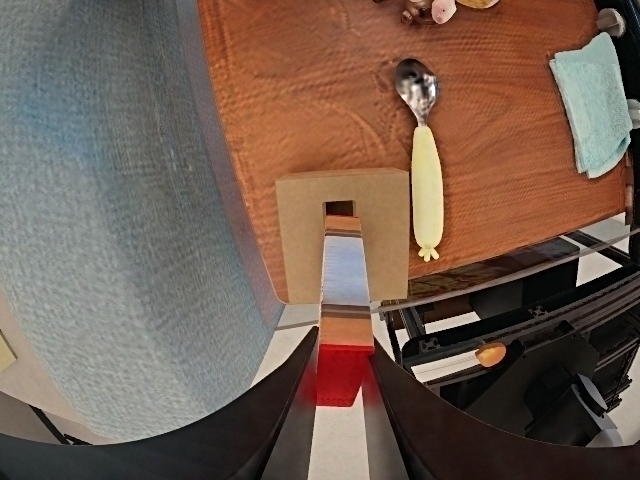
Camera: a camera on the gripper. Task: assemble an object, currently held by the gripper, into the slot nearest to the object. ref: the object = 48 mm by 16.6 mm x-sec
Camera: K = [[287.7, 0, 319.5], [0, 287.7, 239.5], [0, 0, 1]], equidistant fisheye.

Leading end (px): [338, 253]
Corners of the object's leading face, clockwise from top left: [325, 213], [359, 216], [348, 285], [320, 283]
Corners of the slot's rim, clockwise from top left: [321, 201], [355, 200], [358, 283], [327, 284]
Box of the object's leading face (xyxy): [320, 213, 359, 285]
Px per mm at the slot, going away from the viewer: 1.7
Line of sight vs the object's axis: 38.8°
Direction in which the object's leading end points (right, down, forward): [0.04, -0.59, 0.81]
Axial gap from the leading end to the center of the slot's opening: 10 mm
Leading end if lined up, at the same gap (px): [341, 250]
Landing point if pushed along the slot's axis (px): [338, 247]
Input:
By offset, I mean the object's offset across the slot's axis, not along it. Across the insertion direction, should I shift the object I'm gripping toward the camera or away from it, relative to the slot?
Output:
I should shift it toward the camera.
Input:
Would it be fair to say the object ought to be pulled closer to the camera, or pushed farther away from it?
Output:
pulled
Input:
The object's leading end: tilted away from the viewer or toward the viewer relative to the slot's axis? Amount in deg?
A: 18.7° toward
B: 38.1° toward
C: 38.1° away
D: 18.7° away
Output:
A
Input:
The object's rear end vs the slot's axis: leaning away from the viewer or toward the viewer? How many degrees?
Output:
Away, 18.7°
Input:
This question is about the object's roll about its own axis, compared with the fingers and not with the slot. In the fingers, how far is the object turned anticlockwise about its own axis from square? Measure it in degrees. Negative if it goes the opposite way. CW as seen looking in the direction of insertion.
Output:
-6.5
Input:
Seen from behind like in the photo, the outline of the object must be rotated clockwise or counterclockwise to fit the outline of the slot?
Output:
counterclockwise
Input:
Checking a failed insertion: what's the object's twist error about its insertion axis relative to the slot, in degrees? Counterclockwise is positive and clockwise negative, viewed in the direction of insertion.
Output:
-8.1°
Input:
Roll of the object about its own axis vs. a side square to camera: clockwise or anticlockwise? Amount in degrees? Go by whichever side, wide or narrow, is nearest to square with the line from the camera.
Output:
Clockwise, 5.8°
